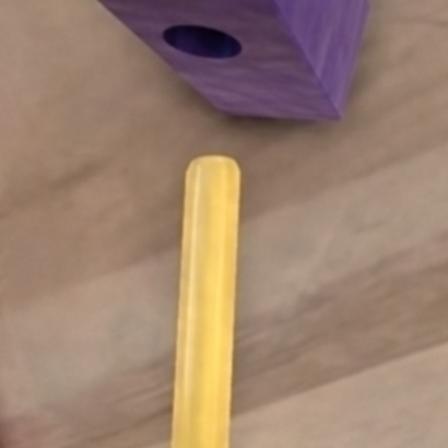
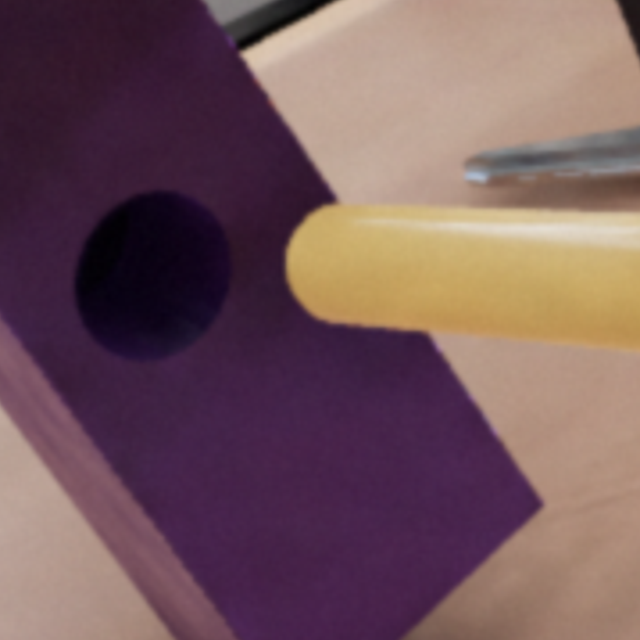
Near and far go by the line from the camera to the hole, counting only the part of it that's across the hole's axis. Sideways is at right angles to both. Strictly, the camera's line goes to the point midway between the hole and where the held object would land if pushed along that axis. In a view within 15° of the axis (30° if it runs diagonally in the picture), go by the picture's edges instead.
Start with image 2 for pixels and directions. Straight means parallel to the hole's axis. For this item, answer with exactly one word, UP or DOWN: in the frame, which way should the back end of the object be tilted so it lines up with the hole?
DOWN

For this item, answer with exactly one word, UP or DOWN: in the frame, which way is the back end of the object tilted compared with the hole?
UP

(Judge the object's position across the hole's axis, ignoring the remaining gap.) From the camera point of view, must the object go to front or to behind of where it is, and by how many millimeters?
To front, 1.8 mm

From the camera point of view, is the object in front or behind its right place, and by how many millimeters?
Behind, 1.8 mm

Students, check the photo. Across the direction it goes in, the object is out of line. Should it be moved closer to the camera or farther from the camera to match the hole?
Closer

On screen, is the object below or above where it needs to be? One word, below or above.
above

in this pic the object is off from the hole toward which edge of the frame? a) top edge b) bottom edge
a

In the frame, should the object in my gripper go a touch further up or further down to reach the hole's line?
down
